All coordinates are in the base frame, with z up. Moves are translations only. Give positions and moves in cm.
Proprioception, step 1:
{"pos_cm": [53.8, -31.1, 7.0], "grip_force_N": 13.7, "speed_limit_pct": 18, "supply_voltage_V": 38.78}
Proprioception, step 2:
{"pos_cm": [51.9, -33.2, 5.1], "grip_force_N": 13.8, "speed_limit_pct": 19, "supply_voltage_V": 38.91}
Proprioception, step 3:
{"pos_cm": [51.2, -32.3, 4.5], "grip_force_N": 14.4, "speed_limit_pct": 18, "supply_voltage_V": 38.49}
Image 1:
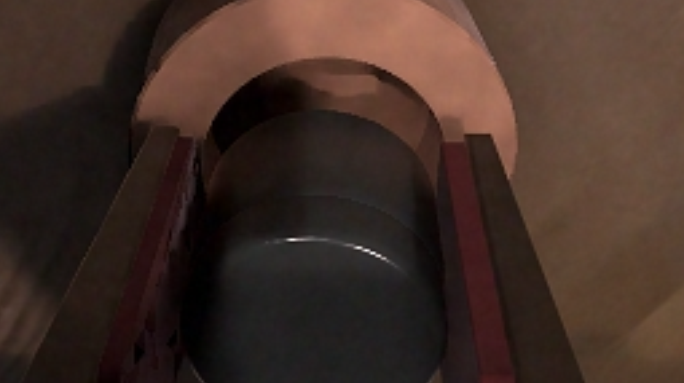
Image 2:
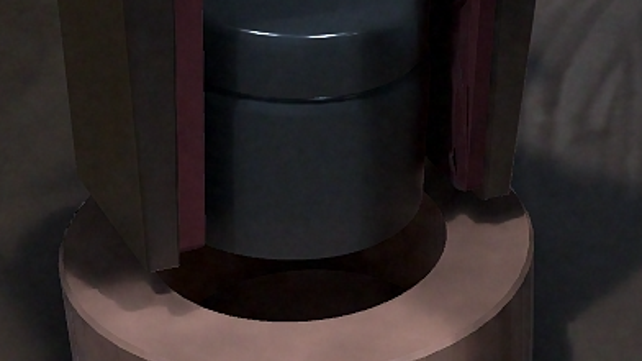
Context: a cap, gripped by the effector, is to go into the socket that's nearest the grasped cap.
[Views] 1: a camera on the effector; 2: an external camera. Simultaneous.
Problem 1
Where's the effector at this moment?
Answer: [51.2, -32.3, 4.5]

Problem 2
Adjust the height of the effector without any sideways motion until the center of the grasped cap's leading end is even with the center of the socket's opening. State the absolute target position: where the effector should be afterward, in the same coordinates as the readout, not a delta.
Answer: [51.2, -32.3, 4.1]

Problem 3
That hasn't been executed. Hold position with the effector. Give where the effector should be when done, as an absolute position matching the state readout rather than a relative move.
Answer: [51.2, -32.3, 4.5]

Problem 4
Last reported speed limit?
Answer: 18%
